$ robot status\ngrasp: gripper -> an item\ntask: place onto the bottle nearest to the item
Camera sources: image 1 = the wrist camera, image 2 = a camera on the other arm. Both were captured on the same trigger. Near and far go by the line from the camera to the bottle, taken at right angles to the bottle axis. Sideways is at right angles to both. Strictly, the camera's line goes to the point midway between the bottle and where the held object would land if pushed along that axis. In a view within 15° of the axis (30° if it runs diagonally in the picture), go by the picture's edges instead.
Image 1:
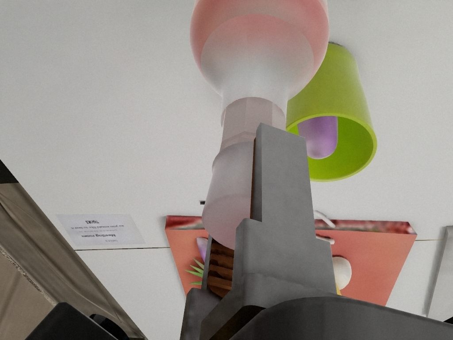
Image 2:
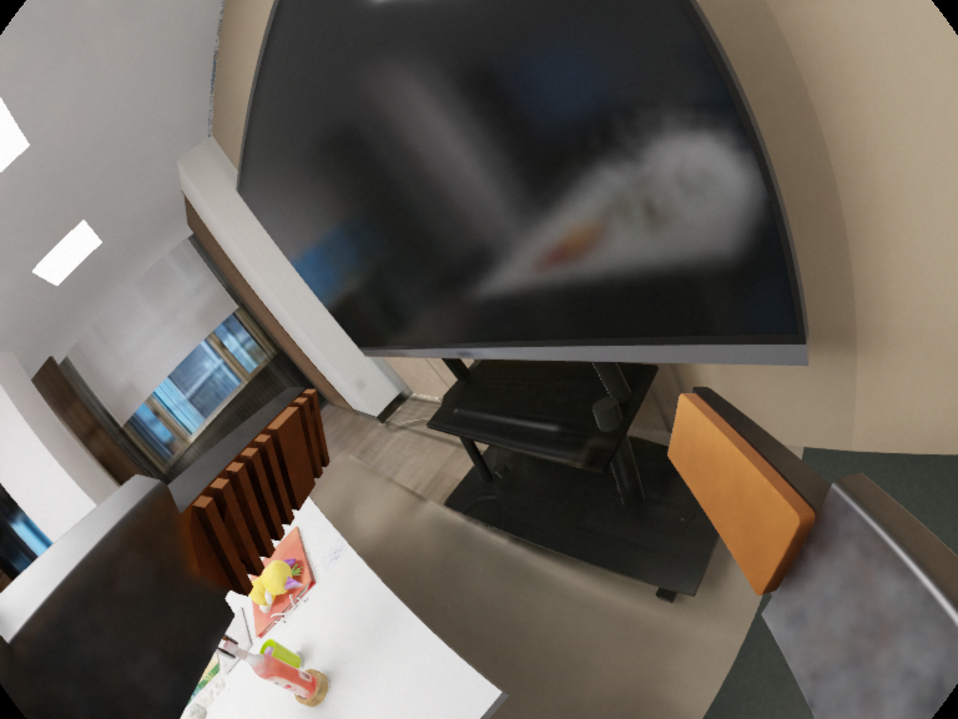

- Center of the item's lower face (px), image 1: [257, 175]
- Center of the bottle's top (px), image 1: [251, 155]
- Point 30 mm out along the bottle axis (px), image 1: [246, 225]
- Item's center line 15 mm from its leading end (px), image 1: [251, 209]
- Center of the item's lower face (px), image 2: [234, 650]
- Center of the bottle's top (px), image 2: [238, 652]
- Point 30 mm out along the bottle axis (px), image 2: [227, 645]
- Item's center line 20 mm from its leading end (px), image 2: [227, 646]
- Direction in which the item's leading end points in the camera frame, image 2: [0.46, 0.79, 0.41]
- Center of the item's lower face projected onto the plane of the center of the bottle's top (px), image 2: [237, 652]
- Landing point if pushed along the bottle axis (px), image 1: [258, 156]
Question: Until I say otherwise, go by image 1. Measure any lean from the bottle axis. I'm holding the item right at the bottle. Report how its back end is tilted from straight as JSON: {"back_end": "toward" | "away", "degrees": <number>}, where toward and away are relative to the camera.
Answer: {"back_end": "toward", "degrees": 2}
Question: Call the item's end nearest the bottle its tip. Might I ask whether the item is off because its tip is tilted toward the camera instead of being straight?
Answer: No
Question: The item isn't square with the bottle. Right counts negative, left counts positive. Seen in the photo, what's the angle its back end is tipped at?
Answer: 5°
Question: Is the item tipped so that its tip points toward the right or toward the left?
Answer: Its tip points toward the right.
